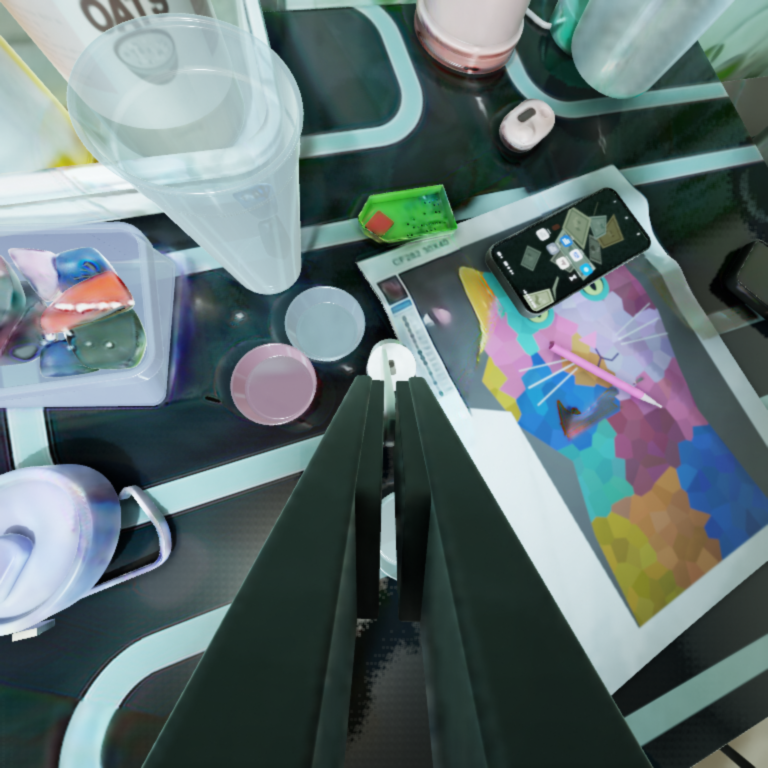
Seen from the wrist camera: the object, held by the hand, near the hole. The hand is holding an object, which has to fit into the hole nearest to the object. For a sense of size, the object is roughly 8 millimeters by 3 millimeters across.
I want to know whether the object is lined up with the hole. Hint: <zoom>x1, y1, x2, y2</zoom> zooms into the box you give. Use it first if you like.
<zoom>320, 280, 420, 380</zoom>
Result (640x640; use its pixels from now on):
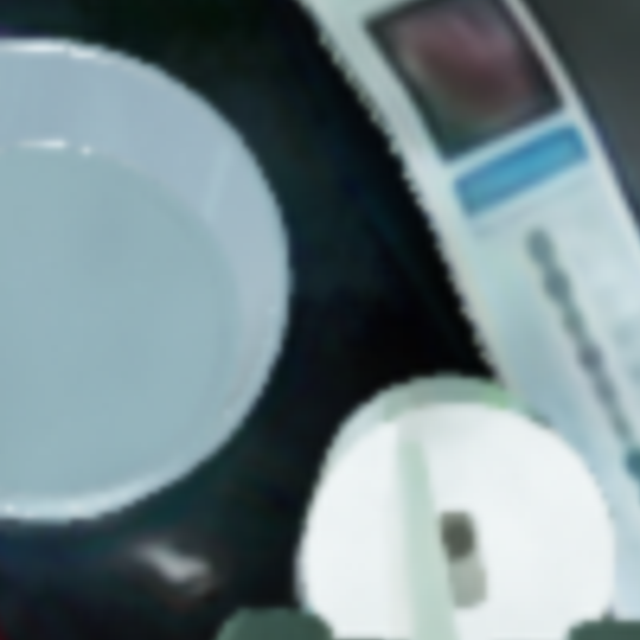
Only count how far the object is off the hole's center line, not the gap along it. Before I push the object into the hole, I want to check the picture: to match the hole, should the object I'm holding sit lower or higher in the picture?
lower
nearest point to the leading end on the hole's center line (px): [460, 561]
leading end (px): [405, 482]
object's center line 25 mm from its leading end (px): [410, 534]
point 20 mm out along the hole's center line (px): [469, 598]
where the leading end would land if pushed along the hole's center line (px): [405, 481]
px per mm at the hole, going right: 10.7
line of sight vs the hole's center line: 9 deg
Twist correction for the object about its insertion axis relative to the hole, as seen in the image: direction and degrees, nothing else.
counterclockwise 17°
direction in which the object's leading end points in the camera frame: [-0.02, -0.26, 0.97]
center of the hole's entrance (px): [459, 560]
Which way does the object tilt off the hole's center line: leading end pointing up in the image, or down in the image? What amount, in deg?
3 deg up
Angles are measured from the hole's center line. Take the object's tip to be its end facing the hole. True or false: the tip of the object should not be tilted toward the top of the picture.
True
